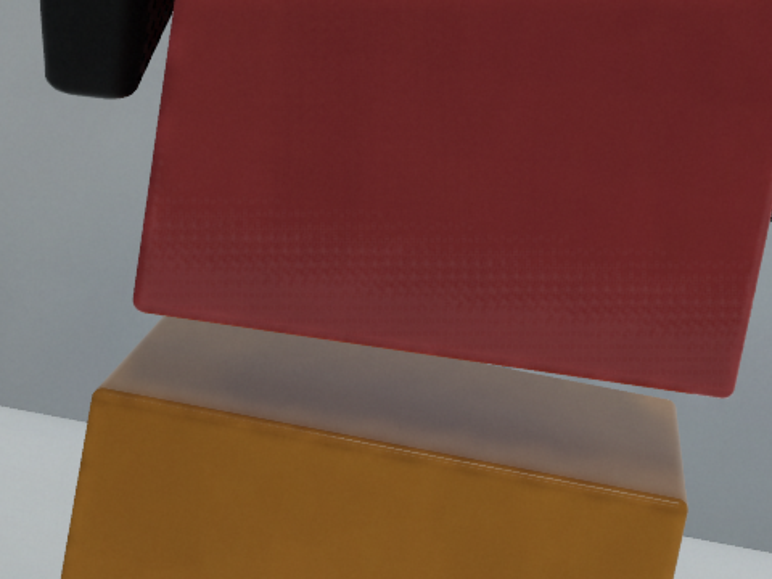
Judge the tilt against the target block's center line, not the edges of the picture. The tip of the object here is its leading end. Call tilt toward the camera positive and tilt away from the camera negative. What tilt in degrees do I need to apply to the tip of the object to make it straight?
+7°
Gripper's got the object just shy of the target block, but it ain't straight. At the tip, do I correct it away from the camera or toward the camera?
Toward
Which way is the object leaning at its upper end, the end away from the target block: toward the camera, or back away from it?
Toward the camera
